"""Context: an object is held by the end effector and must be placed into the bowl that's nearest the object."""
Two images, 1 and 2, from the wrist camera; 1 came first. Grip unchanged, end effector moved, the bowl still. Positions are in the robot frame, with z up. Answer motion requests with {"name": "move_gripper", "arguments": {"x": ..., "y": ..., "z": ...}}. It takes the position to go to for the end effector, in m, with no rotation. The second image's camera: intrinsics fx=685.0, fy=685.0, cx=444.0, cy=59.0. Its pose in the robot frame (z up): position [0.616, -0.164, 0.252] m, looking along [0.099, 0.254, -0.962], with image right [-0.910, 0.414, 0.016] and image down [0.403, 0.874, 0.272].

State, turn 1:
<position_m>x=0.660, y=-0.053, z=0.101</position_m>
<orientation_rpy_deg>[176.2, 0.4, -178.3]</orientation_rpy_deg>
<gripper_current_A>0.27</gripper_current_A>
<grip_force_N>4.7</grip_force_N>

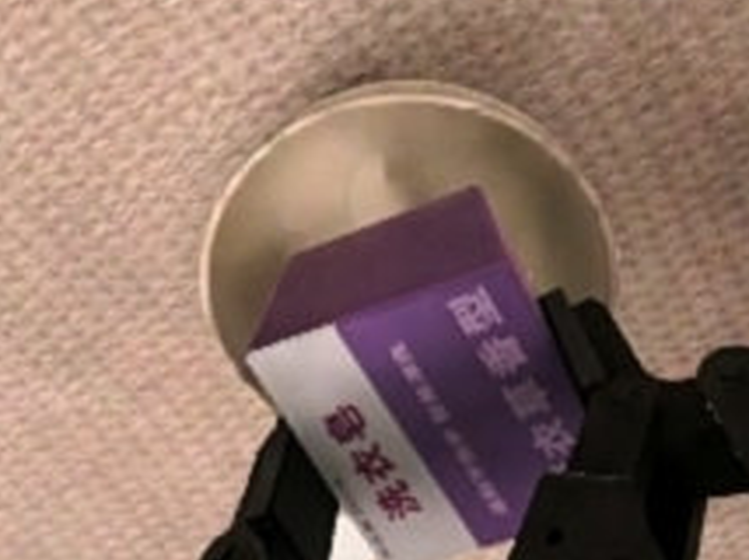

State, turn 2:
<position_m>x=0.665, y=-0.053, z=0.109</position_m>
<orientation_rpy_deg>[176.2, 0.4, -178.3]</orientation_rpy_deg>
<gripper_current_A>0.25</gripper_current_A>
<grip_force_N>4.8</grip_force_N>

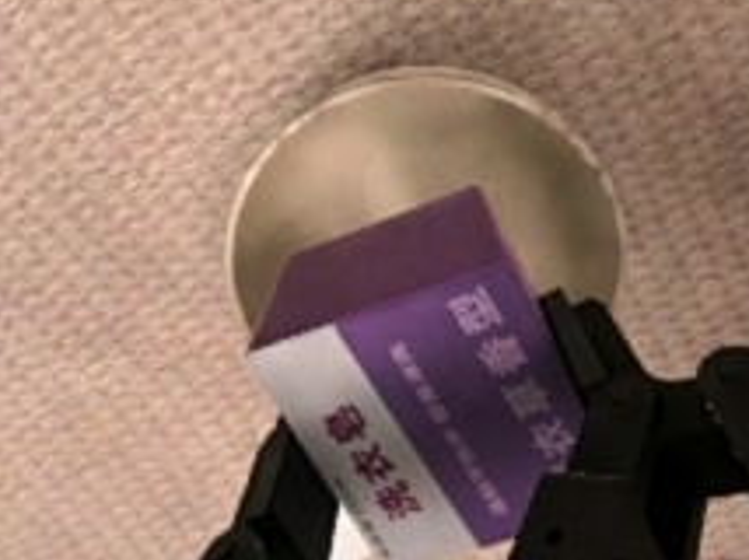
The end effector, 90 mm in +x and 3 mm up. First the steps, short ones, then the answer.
Now at x=0.665, y=-0.053, z=0.109
Move by x=0.090, y=0.000, z=0.003
x: 0.665 + 0.090 = 0.755
y: -0.053 + 0.000 = -0.053
z: 0.109 + 0.003 = 0.112
Answer: {"name": "move_gripper", "arguments": {"x": 0.755, "y": -0.053, "z": 0.112}}
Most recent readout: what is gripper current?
0.25 A
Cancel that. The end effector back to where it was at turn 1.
{"name": "move_gripper", "arguments": {"x": 0.660, "y": -0.053, "z": 0.101}}
